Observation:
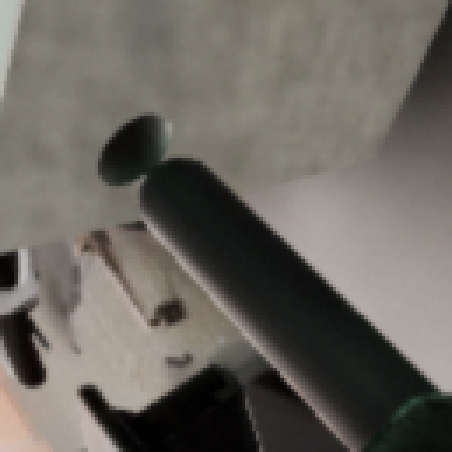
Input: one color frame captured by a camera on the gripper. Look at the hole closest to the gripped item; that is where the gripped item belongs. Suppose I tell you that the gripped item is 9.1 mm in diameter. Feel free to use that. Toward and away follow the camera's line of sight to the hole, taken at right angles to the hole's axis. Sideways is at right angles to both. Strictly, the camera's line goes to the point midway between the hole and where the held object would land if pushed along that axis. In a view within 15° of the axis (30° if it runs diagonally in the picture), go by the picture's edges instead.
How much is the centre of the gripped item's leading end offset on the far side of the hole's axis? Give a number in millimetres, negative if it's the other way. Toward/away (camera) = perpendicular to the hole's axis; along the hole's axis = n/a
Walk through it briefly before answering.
Leading end at x=164, y=183, hole at x=135, y=150
Gap along the axis ≈ 9.5 mm
Pushed straight in, it lands at x=118, y=134
Its miss has a component of 23.8 px to the near side
Scale that way ≈ 4.96 px/mm
Offset = 23.8 / 4.96 = 4.8 mm
=> -4.8

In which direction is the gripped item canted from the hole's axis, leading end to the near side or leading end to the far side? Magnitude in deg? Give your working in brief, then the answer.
If it were straight, the gripped item would be seen about 57° from end-on
It's seen about 53° from end-on
Its back end leans 57 - 53 = 4° to the near side, so its leading end points to the far side
=> 4 degrees to the far side

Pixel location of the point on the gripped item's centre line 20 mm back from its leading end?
x=279, y=301

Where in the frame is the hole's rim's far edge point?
x=152, y=169

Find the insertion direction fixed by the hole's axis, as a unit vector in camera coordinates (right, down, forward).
[-0.53, -0.55, 0.65]

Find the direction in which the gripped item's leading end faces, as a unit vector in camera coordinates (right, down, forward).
[-0.50, -0.50, 0.71]

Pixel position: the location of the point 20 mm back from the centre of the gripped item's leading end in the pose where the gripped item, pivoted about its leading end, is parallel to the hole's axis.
x=281, y=306
